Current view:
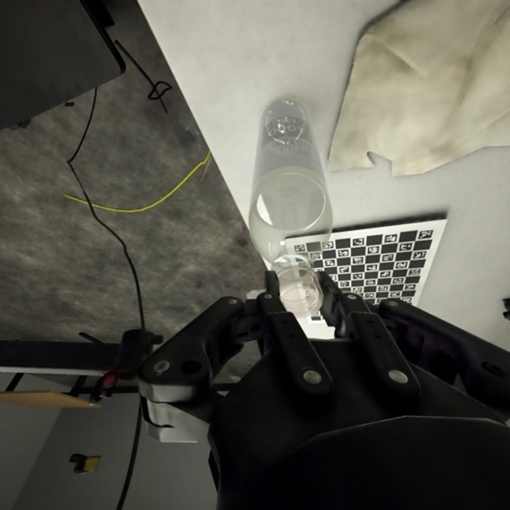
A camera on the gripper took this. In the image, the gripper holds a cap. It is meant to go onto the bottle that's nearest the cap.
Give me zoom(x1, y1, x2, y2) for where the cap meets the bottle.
zoom(240, 230, 340, 330)
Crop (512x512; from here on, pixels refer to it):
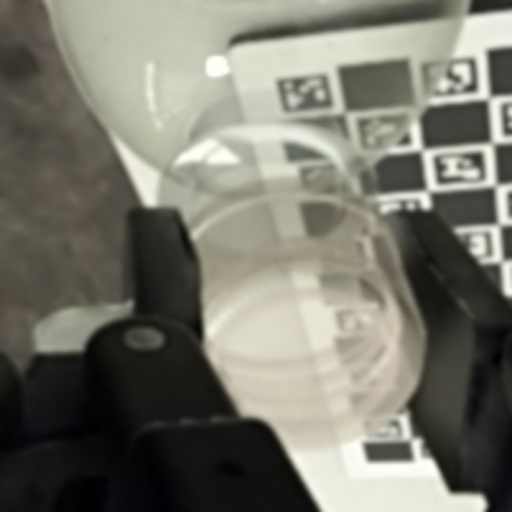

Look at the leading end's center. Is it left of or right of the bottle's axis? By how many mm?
2 mm right

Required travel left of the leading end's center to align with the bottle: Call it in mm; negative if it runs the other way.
2

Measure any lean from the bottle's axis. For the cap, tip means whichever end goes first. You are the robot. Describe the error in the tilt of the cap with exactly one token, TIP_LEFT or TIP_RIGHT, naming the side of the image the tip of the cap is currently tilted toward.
TIP_LEFT

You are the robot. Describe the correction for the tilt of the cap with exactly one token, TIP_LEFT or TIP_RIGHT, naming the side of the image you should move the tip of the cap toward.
TIP_RIGHT

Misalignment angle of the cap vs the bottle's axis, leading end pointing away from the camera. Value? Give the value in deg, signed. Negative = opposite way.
16

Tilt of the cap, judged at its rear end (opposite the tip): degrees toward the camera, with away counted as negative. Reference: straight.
16°

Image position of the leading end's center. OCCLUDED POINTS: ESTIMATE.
(281, 271)

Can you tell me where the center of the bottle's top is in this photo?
(266, 210)

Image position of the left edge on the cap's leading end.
(166, 283)

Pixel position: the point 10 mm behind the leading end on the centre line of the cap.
(292, 320)

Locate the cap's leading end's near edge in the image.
(272, 177)

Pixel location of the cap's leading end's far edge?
(289, 357)

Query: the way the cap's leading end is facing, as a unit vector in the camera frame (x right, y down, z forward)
[-0.01, -0.52, 0.85]

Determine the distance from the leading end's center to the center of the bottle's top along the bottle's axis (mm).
11

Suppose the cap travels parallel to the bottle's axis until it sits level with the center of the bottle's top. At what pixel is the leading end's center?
(277, 206)
